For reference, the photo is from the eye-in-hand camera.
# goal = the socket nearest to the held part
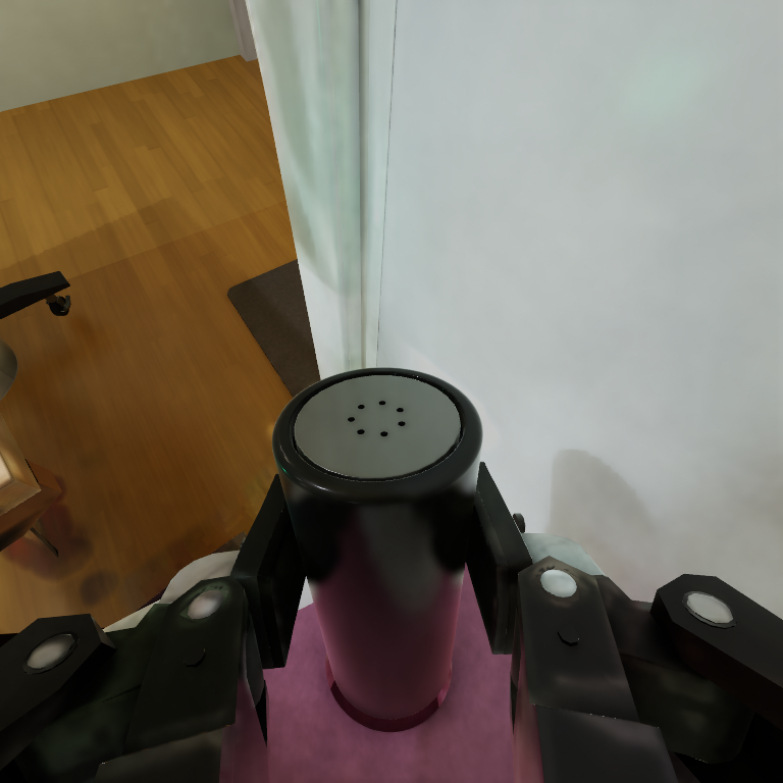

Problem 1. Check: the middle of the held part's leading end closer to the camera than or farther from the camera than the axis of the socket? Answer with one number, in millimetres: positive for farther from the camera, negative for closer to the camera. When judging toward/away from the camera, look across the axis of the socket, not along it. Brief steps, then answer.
Leading end at (390, 646), socket at (389, 656)
Gap along the axis ≈ 4.6 mm
Pushed straight in, it lands at (389, 654)
Its miss has a component of 1.8 px farther from the camera
Scale that way ≈ 3.29 px/mm
Offset = 1.8 / 3.29 = 0.5 mm
=> 0.5
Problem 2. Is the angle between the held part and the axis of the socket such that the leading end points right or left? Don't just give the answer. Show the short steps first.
Leading end at (390, 646)
50 mm back along its center line: (385, 547)
If it were straight, that would be at (403, 535)
The difference has a component of 16.9 px left
At about 4.02 px/mm, that's 16.9 / 4.02 = 4.2 mm
Its rear end leans asin(4.2 / 50) = 5° that way, so its leading end points right
=> Right
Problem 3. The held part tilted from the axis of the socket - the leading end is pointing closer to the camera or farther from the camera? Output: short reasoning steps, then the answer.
If it were straight, the held part would be seen about 29° from end-on
It's seen about 25° from end-on
Its rear end leans 29 - 25 = 4° closer to the camera, so its leading end points farther from the camera
=> Farther
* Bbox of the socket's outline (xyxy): [325, 597, 451, 732]
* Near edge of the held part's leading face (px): (382, 719)
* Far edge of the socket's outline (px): (395, 598)
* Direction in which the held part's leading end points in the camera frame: [0.03, 0.83, 0.56]
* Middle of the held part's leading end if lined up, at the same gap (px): (389, 648)
